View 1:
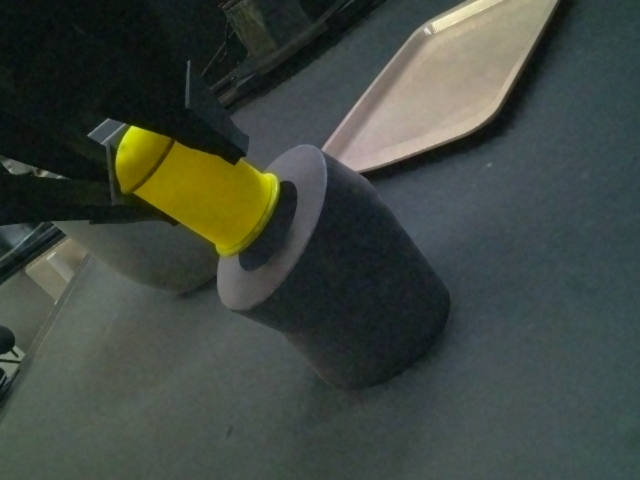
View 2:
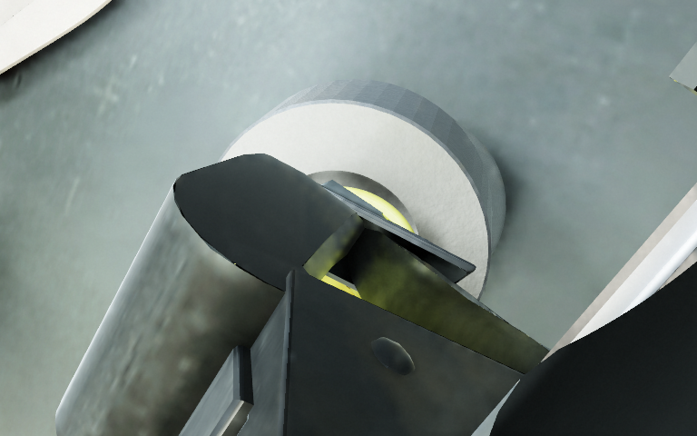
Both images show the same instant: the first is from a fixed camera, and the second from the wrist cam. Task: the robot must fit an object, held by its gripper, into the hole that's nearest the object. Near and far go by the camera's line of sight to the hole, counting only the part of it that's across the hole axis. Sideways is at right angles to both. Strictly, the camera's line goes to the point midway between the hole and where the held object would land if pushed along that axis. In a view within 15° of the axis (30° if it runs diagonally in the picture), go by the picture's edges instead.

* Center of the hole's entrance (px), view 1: (266, 225)
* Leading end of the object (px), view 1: (248, 215)
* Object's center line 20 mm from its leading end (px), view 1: (203, 185)
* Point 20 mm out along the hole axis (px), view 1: (220, 201)
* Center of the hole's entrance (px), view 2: (339, 247)
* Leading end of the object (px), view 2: (343, 264)
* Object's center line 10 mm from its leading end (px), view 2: (332, 281)
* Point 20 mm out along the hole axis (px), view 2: (318, 288)
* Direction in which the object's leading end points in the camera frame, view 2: [0.21, -0.28, 0.94]
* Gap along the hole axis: 9.2 mm
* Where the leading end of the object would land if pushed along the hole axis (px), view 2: (352, 246)
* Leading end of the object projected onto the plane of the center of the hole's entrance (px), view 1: (269, 226)

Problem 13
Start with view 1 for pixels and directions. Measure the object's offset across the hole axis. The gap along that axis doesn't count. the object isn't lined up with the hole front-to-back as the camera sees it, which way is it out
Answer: forward, toward the camera

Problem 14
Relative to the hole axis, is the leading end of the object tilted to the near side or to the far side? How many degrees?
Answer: Far side, 0.5 deg

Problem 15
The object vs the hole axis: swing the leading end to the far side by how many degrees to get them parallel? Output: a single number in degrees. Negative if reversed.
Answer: -0.5
